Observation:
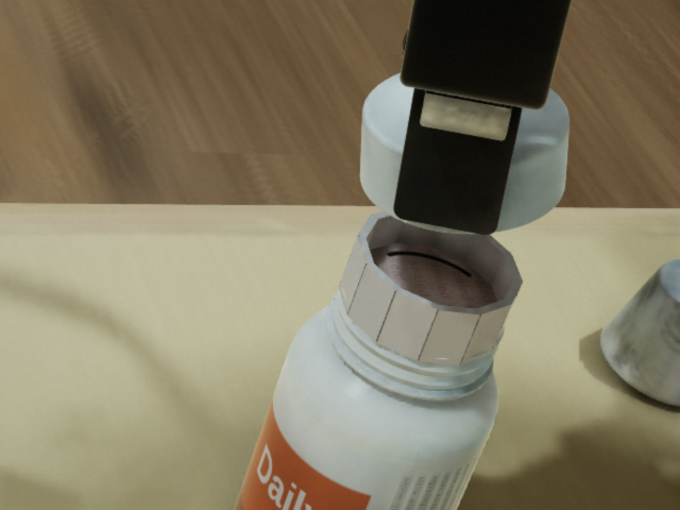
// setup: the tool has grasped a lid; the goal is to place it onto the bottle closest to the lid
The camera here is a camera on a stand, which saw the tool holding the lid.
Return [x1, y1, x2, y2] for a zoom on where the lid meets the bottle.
[250, 20, 600, 370]
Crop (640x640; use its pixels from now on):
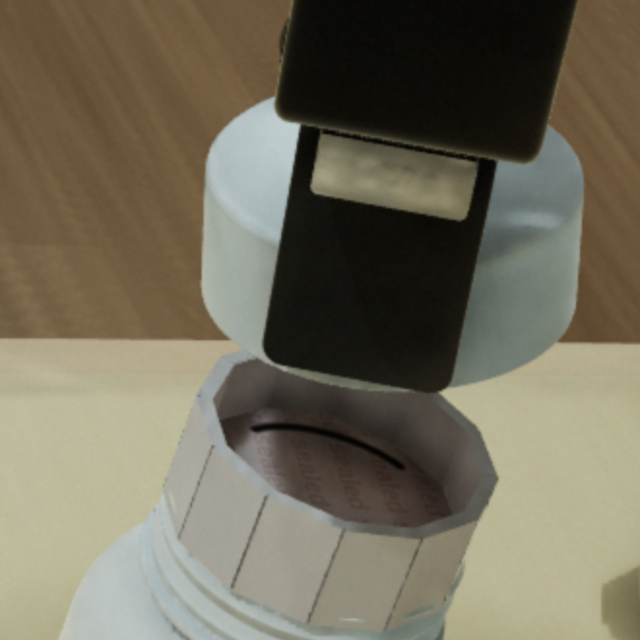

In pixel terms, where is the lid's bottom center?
(388, 290)

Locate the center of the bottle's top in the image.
(348, 436)

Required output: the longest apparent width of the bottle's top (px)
311 px

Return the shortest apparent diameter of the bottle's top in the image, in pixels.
171 px

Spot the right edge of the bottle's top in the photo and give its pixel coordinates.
(496, 494)

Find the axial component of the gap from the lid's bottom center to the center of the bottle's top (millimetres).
21.8 mm

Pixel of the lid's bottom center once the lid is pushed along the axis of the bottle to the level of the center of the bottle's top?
(332, 434)

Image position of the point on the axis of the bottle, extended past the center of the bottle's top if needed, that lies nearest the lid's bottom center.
(404, 293)

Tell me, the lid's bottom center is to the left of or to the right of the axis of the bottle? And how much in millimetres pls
Left, 1.9 mm

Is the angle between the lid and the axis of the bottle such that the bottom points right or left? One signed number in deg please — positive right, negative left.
15
